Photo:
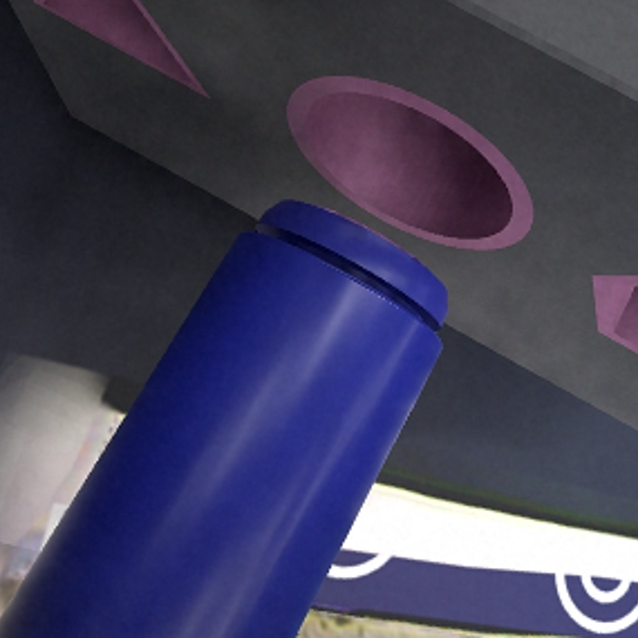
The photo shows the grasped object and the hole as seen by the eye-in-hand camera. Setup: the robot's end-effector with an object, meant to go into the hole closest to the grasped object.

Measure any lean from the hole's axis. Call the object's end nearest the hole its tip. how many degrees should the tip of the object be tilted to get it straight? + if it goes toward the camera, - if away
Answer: -8°
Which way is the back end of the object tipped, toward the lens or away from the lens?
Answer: Away from the lens
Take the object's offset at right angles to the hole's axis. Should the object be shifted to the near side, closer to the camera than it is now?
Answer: No
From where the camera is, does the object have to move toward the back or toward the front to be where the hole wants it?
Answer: back
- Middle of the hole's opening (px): (403, 172)
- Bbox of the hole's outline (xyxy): [304, 92, 512, 238]
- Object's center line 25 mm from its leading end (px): (277, 402)
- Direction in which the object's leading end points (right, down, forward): [0.49, -0.87, 0.08]
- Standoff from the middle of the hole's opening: 15.4 mm
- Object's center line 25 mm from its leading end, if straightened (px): (276, 401)
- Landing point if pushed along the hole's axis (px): (414, 159)
